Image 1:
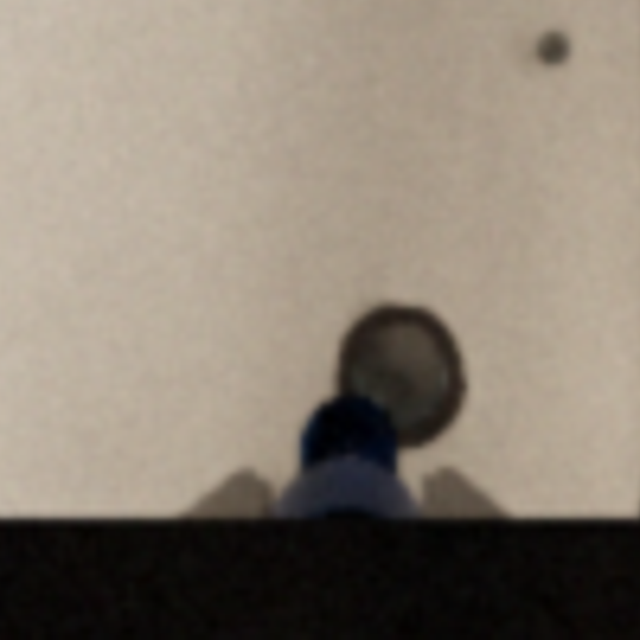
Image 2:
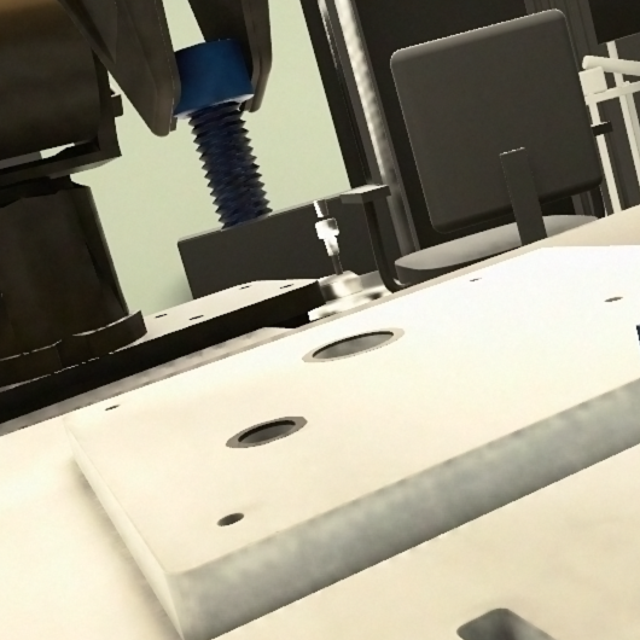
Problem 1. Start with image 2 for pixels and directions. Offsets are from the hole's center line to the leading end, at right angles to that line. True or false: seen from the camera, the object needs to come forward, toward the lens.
False
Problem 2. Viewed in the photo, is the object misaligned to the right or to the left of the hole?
Right
